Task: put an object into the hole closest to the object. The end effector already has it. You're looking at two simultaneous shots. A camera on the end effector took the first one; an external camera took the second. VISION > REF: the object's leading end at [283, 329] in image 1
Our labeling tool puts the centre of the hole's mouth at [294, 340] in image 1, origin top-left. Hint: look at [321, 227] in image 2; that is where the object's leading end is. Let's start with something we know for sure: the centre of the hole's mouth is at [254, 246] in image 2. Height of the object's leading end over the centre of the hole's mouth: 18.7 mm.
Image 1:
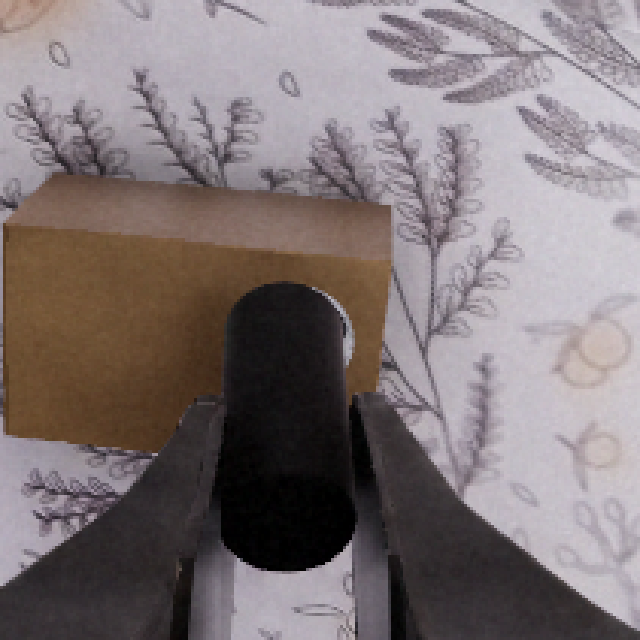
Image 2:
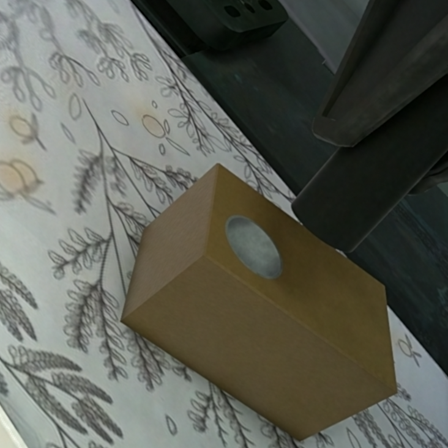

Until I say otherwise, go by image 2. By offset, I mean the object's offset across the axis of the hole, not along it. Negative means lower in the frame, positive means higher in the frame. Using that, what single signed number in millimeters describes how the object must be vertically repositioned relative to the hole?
+5 mm
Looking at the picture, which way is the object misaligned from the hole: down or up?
Down
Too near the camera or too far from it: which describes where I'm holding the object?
Too near the camera.
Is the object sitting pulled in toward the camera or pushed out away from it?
Pulled in toward the camera, 7 mm.
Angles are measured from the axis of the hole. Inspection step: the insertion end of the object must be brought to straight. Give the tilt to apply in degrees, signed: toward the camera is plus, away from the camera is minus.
-9°
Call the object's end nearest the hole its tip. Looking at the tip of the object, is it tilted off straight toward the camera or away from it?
Toward
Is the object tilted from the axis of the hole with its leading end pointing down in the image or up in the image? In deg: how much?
Down, 11°
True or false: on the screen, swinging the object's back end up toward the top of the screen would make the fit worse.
True
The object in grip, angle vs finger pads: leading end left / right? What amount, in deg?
Right, 1°
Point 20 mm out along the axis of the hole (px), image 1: [284, 397]
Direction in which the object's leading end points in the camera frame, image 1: [-0.04, -0.61, 0.79]
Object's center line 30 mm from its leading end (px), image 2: [429, 106]
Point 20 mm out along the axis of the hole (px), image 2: [321, 194]
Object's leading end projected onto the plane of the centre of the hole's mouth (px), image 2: [255, 274]
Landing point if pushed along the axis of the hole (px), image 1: [293, 281]
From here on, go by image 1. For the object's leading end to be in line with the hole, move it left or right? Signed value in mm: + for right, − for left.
2
